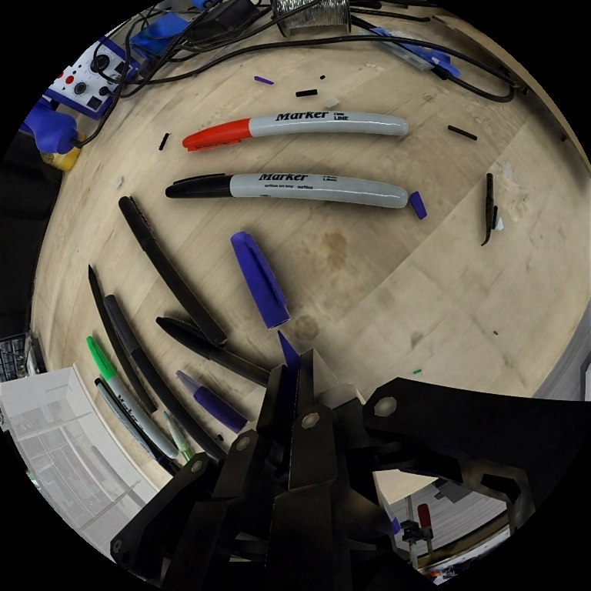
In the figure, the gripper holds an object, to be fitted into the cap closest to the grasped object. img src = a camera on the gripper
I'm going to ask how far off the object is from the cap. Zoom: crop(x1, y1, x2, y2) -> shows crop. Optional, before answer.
crop(220, 280, 320, 380)
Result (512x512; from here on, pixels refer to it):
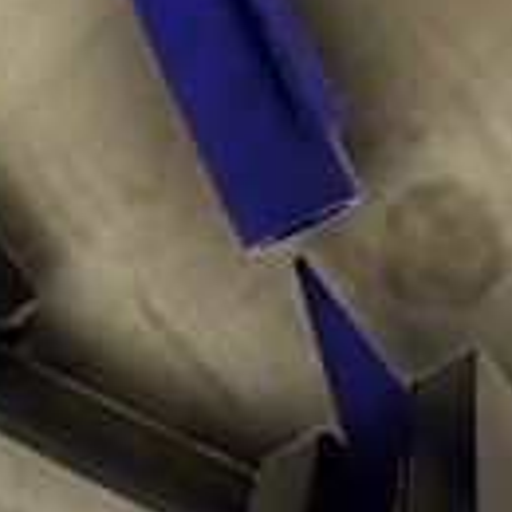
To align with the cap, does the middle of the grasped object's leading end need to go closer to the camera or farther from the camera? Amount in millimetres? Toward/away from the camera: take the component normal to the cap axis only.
Hard to tell from this view: somewhere between 9.0 mm closer and 12.0 mm farther. A closer look or another angle would help.
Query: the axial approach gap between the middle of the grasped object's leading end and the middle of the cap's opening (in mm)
2.3 mm
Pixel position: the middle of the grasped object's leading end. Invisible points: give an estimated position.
(297,258)
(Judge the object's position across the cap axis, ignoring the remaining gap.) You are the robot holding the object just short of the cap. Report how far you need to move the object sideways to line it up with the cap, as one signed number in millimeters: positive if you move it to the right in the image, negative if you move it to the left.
+1.8 mm
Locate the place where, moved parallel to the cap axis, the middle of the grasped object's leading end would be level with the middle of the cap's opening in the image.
(286,235)
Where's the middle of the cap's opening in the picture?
(304,225)
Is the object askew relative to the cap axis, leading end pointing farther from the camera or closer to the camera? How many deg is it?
Farther, 12°
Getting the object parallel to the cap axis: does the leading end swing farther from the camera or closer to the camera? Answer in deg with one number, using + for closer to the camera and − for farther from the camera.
12
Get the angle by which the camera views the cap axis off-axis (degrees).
86°
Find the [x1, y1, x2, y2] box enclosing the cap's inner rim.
[256, 202, 351, 248]
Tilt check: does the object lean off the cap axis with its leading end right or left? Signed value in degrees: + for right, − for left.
-1
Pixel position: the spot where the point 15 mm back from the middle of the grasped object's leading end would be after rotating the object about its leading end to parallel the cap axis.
(372,408)
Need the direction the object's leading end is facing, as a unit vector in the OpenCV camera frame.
[-0.46, -0.82, 0.35]
